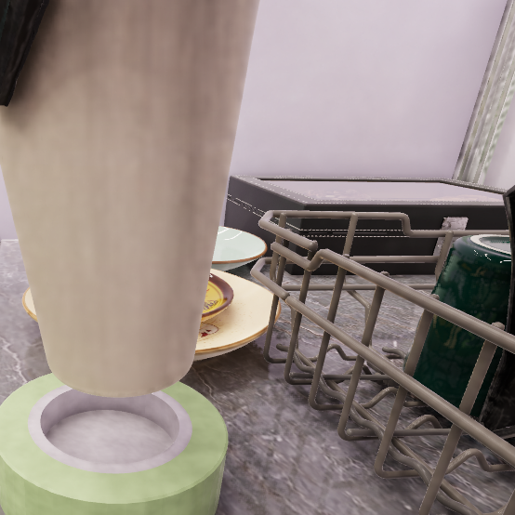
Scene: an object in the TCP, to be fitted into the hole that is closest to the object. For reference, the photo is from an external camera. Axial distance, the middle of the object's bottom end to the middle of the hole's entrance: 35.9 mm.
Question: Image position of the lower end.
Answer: (119, 358)
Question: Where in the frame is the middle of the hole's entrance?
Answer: (109, 419)
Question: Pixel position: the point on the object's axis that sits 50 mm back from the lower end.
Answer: (117, 244)
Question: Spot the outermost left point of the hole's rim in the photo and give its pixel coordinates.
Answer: (41, 415)
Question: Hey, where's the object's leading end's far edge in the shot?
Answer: (120, 325)
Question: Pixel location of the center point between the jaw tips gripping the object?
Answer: (28, 95)
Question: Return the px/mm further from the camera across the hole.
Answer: 1.2
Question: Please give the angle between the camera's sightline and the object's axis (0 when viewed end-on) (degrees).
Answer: 59°
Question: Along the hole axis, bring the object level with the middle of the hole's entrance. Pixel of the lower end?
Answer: (116, 429)
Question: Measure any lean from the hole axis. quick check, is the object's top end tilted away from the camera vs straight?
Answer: no
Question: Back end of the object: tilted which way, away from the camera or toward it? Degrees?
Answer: Toward the camera, 4°
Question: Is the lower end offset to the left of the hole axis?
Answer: No
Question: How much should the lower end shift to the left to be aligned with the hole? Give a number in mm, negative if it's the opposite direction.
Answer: 3
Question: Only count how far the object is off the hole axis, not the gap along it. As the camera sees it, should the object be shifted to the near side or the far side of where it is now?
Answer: the far side
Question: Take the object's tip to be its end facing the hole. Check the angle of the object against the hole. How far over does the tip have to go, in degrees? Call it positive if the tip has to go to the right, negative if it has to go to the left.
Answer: -4°
